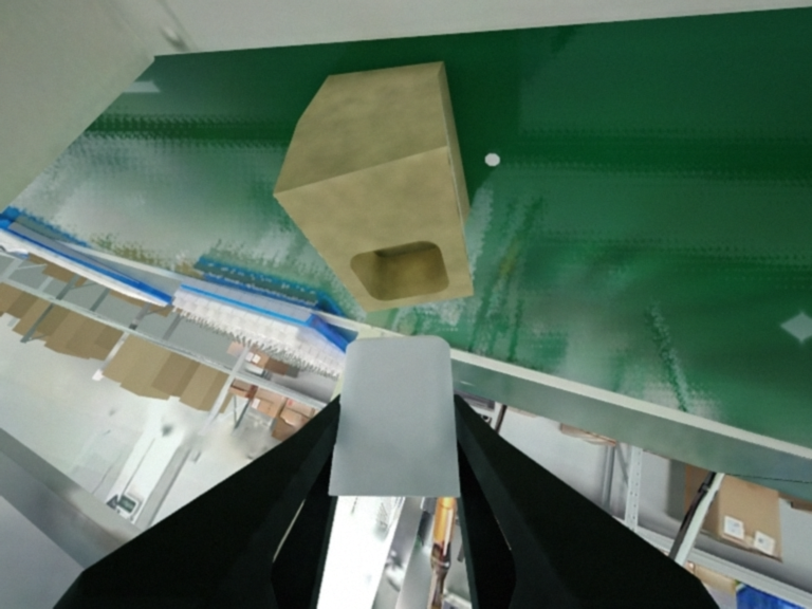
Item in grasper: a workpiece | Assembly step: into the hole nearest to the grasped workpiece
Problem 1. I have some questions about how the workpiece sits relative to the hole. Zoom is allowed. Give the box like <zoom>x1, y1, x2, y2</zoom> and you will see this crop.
<zoom>220, 110, 590, 480</zoom>
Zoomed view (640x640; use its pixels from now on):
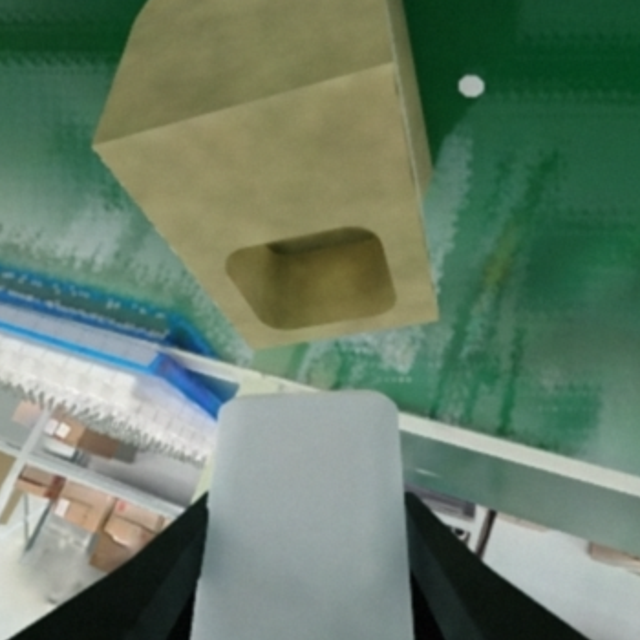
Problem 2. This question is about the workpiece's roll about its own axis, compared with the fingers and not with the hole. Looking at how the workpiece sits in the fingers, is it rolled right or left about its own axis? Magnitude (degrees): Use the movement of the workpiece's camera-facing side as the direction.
8 deg left
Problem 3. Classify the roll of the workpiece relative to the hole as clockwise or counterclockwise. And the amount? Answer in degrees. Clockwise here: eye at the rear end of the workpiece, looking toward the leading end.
9 deg clockwise
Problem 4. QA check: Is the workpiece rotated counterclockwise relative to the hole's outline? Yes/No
No
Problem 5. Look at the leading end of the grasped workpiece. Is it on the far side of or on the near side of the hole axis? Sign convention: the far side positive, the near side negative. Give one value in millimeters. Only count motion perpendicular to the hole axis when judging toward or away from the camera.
+5.0
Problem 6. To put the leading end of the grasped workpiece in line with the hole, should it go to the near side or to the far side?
Near side
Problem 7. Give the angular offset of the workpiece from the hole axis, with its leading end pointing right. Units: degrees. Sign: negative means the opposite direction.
+1
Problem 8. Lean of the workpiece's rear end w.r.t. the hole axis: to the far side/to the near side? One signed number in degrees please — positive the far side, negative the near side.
+1
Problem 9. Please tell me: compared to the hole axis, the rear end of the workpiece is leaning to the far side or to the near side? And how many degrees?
1 deg to the far side
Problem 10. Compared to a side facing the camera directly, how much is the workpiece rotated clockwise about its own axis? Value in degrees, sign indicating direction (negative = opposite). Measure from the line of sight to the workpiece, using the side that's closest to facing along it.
-8
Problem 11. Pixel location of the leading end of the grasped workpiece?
(313, 421)
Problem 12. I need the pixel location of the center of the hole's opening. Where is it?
(314, 285)
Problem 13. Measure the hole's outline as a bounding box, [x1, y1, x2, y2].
[226, 227, 396, 329]
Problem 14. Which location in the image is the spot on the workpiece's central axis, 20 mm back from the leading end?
(311, 511)
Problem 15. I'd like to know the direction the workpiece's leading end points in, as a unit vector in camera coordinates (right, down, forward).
[0.01, -0.85, 0.52]
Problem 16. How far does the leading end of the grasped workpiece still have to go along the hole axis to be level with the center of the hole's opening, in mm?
35.4 mm
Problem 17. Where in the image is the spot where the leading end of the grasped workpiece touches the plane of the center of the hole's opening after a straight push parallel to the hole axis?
(313, 296)
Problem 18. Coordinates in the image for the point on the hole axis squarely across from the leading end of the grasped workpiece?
(314, 412)
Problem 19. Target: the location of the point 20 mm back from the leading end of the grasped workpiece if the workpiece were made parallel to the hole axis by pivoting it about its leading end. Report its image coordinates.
(313, 511)
